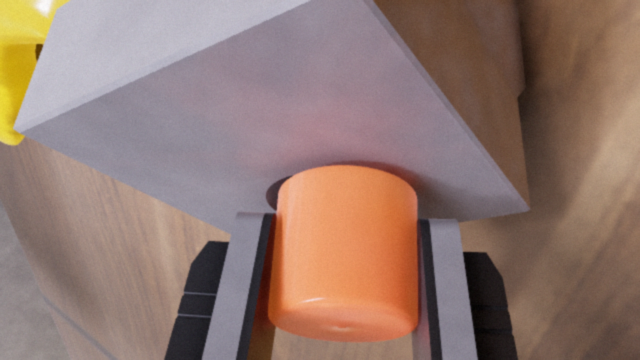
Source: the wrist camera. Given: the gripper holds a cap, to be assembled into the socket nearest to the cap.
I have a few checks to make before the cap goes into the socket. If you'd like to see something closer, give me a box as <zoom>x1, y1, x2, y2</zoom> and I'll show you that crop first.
<zoom>170, 50, 470, 350</zoom>
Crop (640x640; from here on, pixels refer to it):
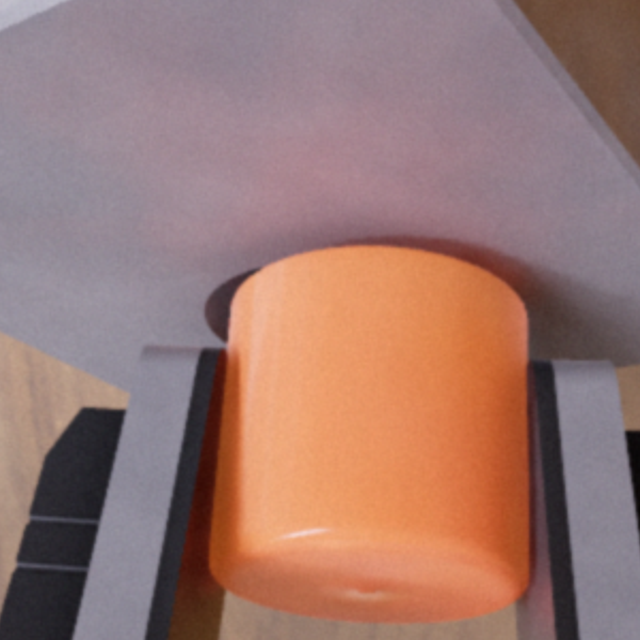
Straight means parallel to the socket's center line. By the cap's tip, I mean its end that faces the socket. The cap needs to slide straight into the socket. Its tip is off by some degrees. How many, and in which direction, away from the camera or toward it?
3 degrees, away from the camera.
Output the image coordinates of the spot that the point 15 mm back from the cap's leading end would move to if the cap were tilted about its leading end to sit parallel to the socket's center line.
(371, 478)
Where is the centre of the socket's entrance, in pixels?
(346, 324)
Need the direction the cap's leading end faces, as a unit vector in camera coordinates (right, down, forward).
[0.06, -0.87, 0.49]
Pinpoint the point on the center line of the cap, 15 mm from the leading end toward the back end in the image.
(371, 475)
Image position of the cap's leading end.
(378, 320)
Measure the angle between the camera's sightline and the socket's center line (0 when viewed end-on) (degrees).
66
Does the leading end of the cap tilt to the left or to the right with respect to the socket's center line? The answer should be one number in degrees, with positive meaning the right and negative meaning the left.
0
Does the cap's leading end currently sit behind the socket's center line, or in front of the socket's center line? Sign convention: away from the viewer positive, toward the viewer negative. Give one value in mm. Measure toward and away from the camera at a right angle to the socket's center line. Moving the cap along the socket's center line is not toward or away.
-8.0
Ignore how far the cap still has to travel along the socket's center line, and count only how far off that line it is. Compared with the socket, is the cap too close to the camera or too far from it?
Too close
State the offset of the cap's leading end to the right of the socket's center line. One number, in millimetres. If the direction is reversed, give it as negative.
3.0
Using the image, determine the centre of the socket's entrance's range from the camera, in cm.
11.5 cm
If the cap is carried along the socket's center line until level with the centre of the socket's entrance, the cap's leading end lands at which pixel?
(379, 291)
